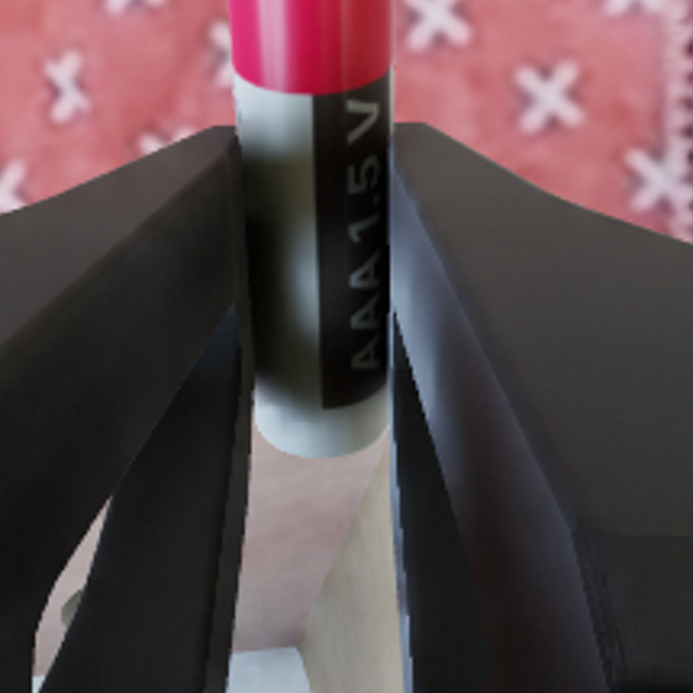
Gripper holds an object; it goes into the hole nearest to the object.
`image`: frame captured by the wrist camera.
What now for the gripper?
Swing the object's tail end 8.6° to the left and 22.4° further from the camera, pivoting on its leading end. Shift the object 17.5 mm to the left. Then guide it straight in.
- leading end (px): (324, 419)
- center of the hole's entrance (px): (132, 593)
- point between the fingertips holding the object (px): (321, 208)
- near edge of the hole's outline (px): (135, 625)
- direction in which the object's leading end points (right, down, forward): [0.04, 0.82, 0.58]
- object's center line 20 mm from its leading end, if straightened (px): (253, 163)
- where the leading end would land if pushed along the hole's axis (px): (352, 523)
